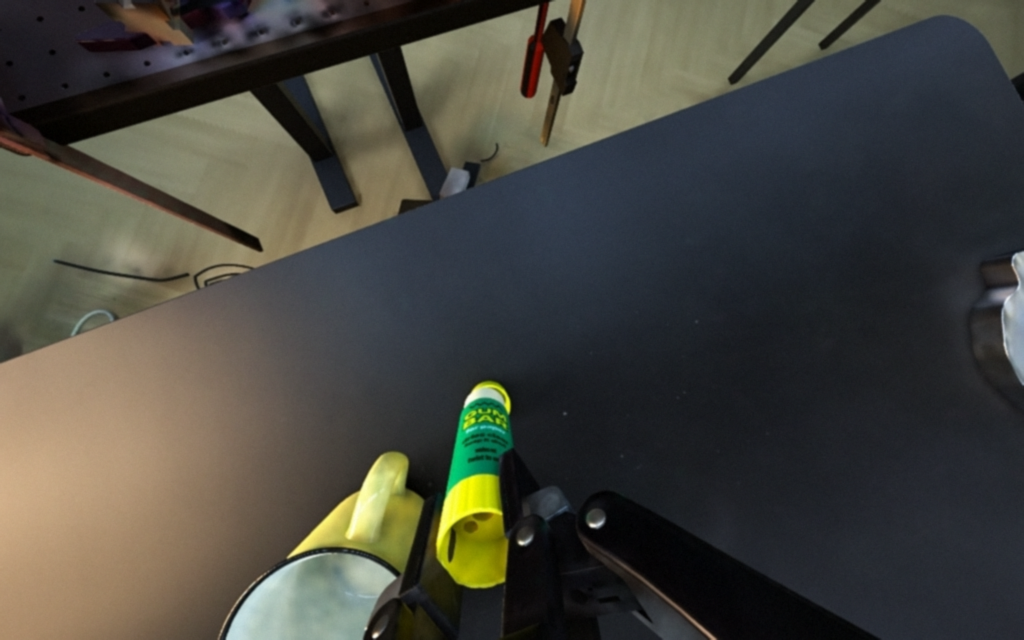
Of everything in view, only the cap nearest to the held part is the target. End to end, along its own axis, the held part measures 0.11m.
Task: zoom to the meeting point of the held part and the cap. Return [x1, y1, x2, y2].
[410, 370, 560, 520]
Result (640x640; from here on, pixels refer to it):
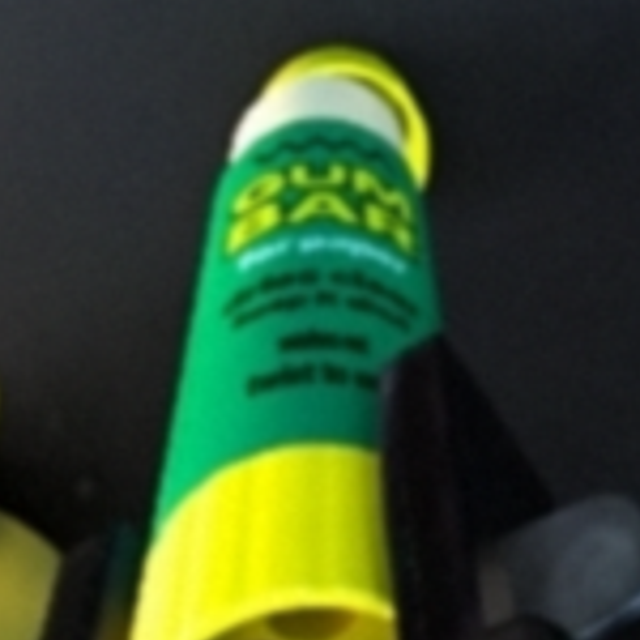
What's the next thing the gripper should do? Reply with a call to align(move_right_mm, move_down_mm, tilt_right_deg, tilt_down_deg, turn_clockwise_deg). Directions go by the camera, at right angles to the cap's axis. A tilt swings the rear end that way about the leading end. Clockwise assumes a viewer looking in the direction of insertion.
align(3.1, 3.8, 0, -14, 0)
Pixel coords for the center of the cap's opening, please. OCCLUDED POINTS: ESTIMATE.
(338, 156)
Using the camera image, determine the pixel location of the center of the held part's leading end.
(320, 145)
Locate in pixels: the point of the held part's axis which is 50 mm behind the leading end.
(317, 319)
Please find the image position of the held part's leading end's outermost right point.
(397, 144)
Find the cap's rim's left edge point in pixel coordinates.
(255, 157)
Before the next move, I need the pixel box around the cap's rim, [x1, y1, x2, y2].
[255, 73, 419, 240]
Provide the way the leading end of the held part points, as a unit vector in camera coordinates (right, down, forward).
[-0.08, -0.15, 0.99]
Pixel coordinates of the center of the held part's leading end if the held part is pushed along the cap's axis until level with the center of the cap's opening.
(320, 133)
